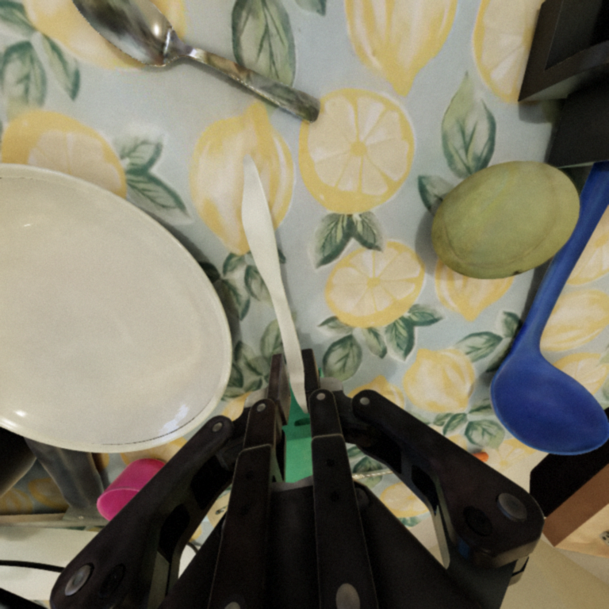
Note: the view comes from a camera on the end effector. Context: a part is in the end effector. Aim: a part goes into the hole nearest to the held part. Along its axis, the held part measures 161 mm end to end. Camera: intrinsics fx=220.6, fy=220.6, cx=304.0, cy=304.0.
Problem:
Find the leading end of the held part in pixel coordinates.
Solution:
(306, 412)
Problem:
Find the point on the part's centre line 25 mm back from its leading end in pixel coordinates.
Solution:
(299, 383)
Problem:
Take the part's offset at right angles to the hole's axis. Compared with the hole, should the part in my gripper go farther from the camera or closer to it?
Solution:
It should go closer to the camera.
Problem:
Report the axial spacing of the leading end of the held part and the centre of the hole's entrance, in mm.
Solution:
2
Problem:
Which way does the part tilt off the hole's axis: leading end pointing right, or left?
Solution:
Left
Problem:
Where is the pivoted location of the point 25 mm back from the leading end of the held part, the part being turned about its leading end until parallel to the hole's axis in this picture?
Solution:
(295, 385)
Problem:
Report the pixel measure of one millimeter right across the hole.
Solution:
1.5
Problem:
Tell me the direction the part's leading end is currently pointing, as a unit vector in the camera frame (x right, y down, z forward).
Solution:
[0.19, 0.93, 0.32]
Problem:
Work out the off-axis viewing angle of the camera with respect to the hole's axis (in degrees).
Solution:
44
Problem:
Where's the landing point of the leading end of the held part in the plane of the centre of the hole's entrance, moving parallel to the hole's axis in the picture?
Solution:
(307, 413)
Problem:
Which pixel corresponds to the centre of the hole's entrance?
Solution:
(304, 421)
